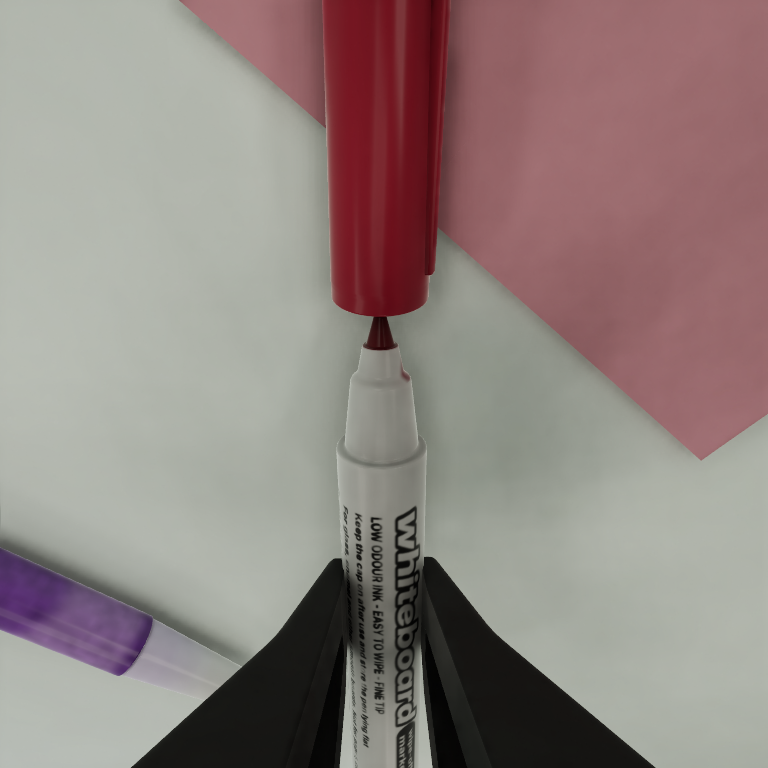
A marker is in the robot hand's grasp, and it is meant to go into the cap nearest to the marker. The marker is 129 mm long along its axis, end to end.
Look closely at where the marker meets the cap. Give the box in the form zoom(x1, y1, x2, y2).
zoom(270, 220, 490, 440)
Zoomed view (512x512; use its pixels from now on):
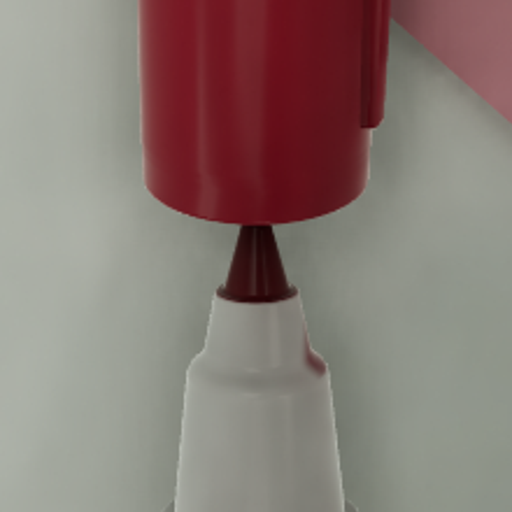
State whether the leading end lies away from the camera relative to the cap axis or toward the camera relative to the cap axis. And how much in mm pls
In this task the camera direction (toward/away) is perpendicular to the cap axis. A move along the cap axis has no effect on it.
0 mm
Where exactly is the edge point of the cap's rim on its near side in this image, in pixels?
(256, 221)
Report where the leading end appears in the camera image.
(255, 206)
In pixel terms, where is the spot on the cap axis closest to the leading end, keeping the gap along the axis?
(256, 206)
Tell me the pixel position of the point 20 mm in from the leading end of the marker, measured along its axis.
(258, 463)
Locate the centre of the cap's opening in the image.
(256, 177)
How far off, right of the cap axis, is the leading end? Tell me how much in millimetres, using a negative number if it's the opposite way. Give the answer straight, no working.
0
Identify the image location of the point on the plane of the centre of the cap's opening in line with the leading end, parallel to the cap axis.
(255, 177)
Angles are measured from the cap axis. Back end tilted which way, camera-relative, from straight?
Toward the camera.
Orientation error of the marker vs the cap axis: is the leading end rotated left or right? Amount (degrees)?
Left, 1°
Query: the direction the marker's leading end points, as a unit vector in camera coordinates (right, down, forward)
[-0.01, -0.93, -0.38]
